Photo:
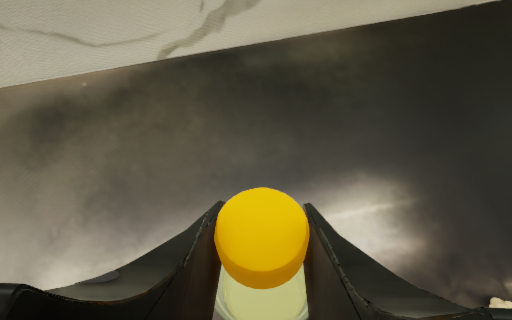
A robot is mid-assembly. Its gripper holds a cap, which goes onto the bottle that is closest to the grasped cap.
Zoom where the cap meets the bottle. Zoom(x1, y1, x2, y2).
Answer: zoom(150, 100, 370, 320)
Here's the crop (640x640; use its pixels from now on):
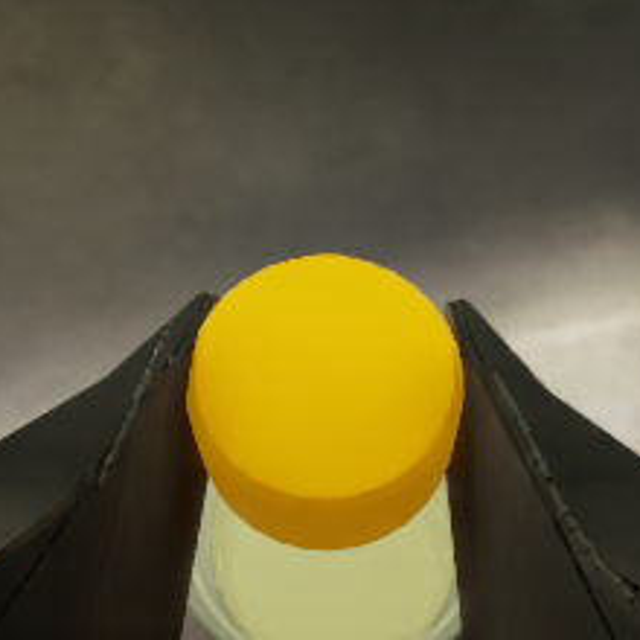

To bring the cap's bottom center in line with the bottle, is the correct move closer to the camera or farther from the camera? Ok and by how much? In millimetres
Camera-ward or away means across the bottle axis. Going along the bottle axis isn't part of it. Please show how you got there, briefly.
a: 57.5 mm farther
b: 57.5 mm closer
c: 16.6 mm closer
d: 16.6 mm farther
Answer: Bottom at (326, 420), bottle at (328, 335)
Gap along the axis ≈ 14.3 mm
Pushed straight on, it lands at (326, 447)
Its miss has a component of 112.0 px closer to the camera
Scale that way ≈ 6.75 px/mm
Offset = 112.0 / 6.75 = 16.6 mm
Answer: d

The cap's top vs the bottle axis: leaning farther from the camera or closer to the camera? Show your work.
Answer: If it were straight, the cap would be seen about 15° from end-on
It's seen about 22° from end-on
Its top leans 22 - 15 = 7° farther from the camera, so its bottom points closer to the camera
Answer: farther
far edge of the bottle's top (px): (326, 251)
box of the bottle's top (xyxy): [238, 253, 418, 425]
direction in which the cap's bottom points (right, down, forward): [0.03, 0.58, 0.82]
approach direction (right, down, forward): [0.02, 0.48, 0.88]
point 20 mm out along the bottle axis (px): (327, 283)
